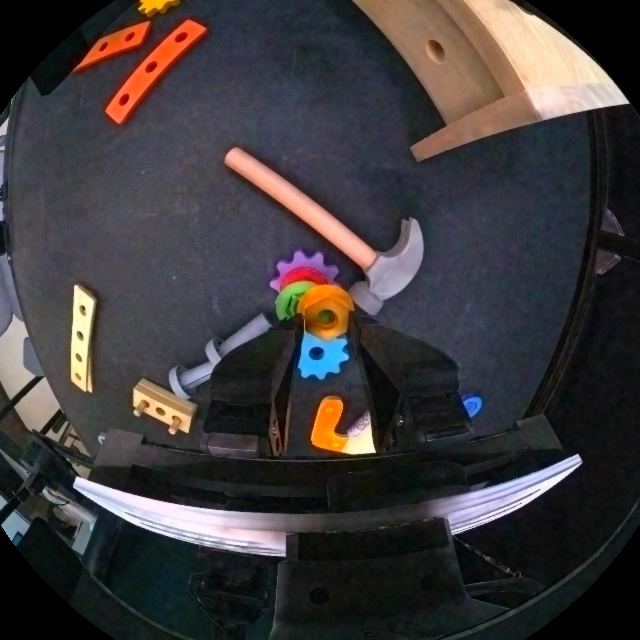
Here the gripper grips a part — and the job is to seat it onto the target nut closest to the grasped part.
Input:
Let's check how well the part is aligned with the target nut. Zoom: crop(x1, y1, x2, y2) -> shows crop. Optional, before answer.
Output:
crop(240, 210, 390, 360)
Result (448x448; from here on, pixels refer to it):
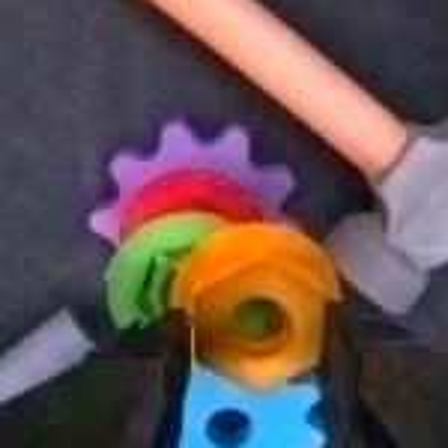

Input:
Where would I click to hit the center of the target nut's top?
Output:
(191, 295)

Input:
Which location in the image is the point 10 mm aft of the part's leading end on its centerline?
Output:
(258, 324)

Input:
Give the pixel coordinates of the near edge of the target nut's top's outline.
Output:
(188, 212)

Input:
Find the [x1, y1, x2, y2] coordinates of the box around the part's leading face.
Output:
[169, 221, 340, 379]

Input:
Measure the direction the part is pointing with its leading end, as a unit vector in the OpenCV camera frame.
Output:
[-0.03, -0.41, 0.91]

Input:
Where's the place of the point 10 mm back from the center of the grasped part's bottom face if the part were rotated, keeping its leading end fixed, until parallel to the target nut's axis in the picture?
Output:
(258, 324)

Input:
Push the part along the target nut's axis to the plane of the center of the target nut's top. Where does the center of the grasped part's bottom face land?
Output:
(255, 298)
